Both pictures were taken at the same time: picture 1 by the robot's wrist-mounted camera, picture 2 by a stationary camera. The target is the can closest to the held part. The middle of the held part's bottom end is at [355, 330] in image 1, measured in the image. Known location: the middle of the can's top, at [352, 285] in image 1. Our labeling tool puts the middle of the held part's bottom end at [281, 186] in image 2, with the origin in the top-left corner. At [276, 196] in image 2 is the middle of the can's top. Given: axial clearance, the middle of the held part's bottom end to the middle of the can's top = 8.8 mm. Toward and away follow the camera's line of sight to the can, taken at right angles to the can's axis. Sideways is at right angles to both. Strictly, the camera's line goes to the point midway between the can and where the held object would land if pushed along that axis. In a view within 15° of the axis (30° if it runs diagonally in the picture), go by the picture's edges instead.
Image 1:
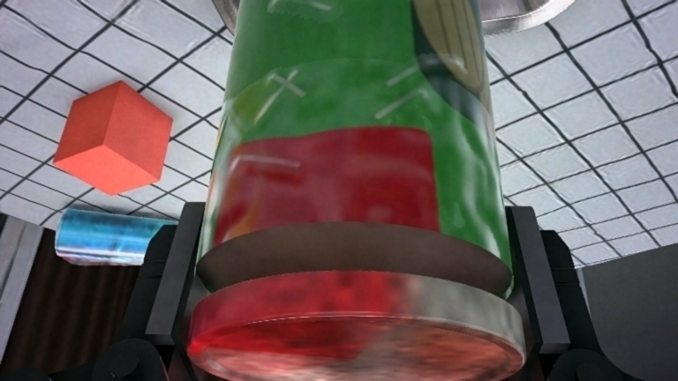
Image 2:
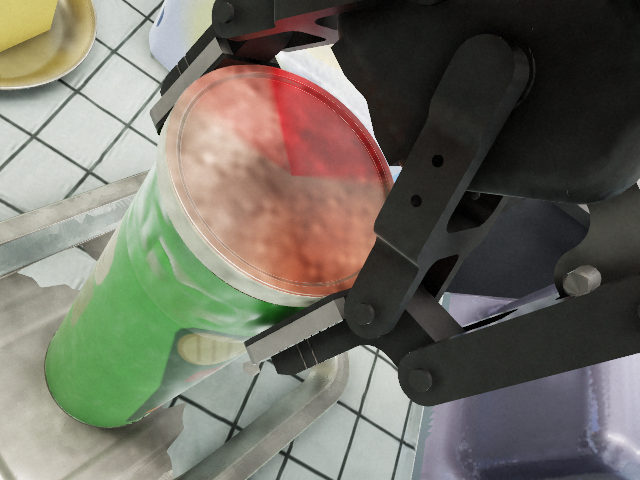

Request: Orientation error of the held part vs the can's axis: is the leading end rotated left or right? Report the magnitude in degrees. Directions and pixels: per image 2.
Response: 0 degrees

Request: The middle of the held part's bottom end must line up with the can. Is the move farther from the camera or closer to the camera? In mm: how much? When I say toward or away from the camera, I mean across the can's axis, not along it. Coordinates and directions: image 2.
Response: Farther, 3.5 mm

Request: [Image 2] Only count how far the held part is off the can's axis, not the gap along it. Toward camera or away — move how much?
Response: 3.5 mm away from the camera.

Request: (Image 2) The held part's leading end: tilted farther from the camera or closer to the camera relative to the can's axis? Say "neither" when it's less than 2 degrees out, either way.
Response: neither

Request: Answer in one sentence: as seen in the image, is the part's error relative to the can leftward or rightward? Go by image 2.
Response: Its error is leftward.

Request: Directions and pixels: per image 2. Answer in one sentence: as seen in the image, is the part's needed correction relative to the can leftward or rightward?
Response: Its needed correction is rightward.
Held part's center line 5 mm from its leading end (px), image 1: [355, 353]
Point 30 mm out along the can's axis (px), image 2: [330, 140]
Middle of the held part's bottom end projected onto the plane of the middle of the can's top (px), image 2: [267, 200]
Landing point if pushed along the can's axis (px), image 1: [356, 290]
